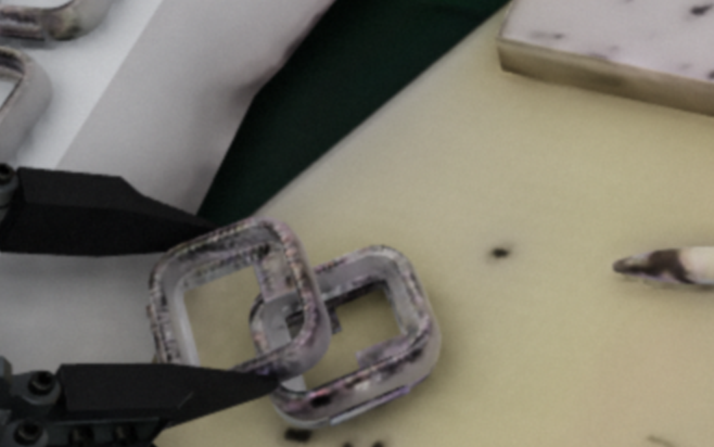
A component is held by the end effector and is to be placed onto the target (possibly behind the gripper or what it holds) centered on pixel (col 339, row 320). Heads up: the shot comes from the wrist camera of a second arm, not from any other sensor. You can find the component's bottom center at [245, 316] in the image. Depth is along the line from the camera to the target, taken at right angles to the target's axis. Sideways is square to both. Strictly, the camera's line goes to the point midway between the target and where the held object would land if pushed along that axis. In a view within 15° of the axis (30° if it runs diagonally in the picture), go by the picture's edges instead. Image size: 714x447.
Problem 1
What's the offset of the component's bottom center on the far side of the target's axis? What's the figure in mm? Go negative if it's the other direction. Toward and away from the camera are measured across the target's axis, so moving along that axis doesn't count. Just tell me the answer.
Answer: 16.5

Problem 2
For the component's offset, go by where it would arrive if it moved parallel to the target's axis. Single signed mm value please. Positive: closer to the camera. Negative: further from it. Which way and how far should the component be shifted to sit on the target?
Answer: 16.5
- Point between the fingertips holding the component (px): [256, 309]
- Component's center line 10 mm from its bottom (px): [233, 300]
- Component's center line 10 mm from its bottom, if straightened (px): [234, 300]
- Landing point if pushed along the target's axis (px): [247, 318]
